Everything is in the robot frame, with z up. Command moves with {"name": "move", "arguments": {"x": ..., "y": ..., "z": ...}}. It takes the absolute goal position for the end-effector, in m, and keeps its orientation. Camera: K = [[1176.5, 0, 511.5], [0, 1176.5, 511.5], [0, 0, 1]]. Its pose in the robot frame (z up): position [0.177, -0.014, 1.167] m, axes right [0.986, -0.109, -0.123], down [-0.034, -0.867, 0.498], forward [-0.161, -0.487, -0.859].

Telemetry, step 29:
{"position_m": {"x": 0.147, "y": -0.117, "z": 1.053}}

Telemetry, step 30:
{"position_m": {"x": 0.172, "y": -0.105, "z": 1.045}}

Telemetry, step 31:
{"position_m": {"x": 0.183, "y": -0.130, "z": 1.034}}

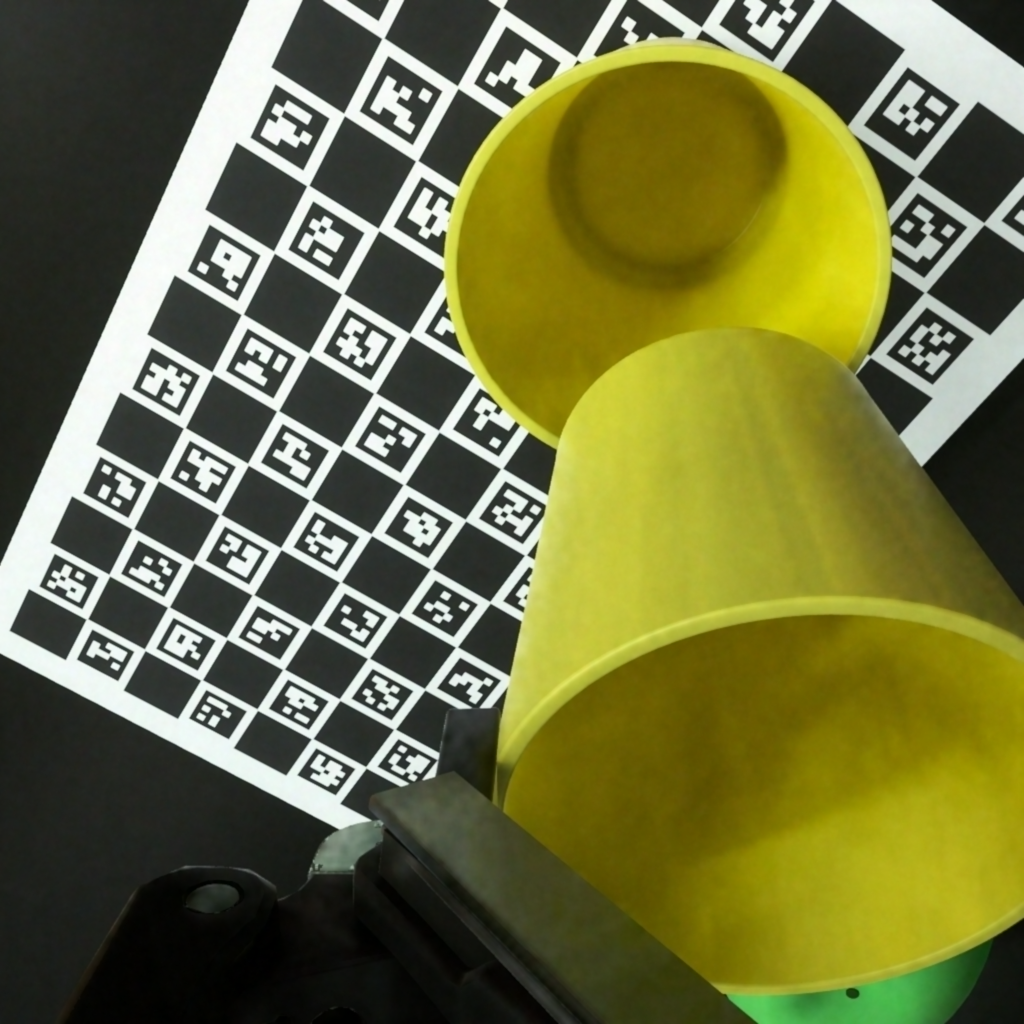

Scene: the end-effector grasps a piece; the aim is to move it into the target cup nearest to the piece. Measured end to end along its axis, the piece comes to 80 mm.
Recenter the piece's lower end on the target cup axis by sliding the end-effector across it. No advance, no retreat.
{"name": "move", "arguments": {"x": 0.175, "y": -0.098, "z": 1.034}}
